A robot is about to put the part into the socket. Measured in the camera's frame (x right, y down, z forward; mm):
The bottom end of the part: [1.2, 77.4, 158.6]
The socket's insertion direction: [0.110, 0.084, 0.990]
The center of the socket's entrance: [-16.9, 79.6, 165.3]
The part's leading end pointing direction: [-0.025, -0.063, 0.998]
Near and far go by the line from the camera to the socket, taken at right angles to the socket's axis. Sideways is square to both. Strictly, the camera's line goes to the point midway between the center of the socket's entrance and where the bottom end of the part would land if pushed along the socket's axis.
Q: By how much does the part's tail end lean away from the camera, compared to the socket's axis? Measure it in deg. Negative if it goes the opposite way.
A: 5.0
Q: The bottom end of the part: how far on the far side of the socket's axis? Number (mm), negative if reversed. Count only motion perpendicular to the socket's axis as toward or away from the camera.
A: -8.6
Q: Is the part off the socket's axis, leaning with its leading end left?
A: Yes
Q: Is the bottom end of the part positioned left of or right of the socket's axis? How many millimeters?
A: Right, 16.8 mm
